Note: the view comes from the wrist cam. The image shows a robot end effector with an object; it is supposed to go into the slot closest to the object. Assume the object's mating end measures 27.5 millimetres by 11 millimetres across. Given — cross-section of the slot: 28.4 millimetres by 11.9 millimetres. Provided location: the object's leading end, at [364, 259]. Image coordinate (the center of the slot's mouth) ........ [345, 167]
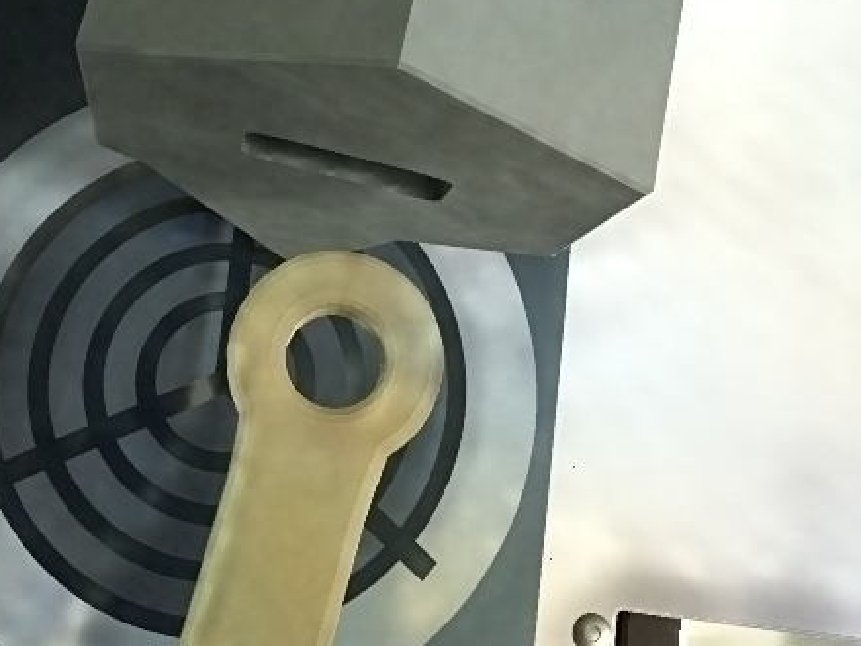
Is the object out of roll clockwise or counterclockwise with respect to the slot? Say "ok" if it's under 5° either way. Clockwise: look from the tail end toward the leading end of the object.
ok
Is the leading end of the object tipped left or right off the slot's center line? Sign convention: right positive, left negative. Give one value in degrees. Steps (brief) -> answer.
Leading end at [364, 259]
30 mm back along its center line: [298, 484]
If it were straight, that would be at [313, 488]
The difference has a component of 15.8 px left
At about 7.98 px/mm, that's 15.8 / 7.98 = 2.0 mm
Its tail end leans asin(2.0 / 30) = 4° that way, so its leading end points right
Answer: 4
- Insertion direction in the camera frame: [0.21, -0.94, 0.28]
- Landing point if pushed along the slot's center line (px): [382, 176]
